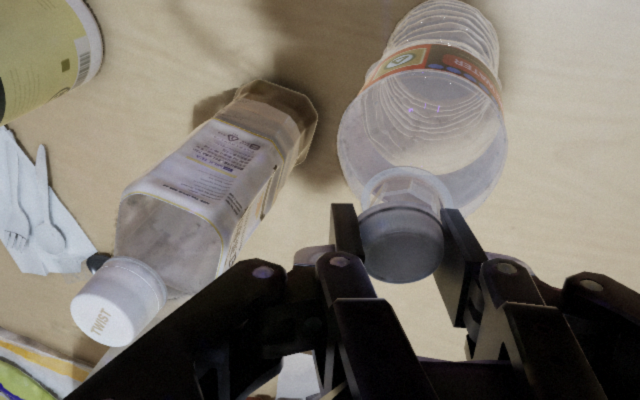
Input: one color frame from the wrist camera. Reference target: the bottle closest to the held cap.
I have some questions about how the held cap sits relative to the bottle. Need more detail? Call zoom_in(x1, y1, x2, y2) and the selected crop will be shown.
zoom_in(330, 140, 490, 300)
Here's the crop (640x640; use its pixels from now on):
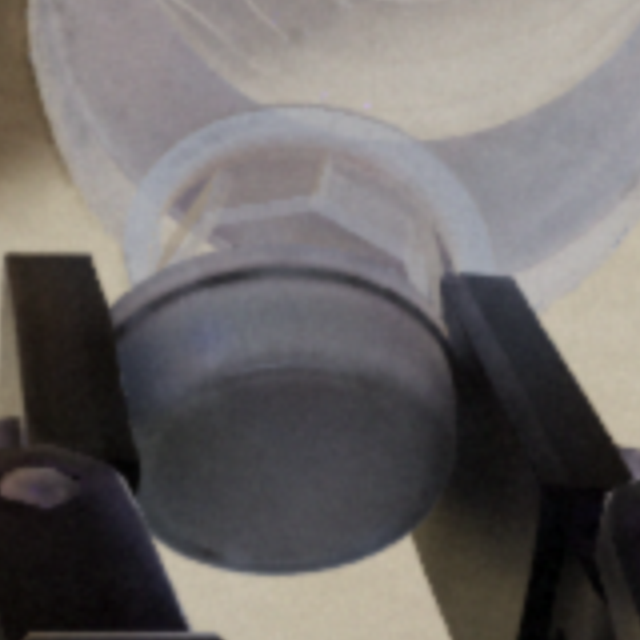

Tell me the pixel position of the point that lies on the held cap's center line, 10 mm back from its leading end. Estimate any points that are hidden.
(277, 461)

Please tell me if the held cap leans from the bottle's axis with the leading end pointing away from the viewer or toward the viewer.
toward

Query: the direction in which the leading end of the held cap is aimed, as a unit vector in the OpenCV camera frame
[0.01, -0.63, 0.78]

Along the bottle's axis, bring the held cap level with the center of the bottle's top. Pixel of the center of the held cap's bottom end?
(269, 345)

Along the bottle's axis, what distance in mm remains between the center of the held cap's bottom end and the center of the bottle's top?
4 mm

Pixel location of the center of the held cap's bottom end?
(263, 372)

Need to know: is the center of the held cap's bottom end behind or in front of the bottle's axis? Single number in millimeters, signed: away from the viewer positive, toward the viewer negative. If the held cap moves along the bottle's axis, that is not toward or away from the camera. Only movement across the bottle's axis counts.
3

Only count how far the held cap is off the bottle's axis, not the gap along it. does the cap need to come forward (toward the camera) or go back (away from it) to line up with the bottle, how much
forward, 3 mm

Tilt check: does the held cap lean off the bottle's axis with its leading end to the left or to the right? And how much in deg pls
left, 15 degrees

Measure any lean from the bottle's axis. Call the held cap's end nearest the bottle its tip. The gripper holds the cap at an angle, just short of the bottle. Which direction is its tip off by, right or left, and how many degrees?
Left, 15 degrees

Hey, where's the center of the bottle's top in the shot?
(294, 322)
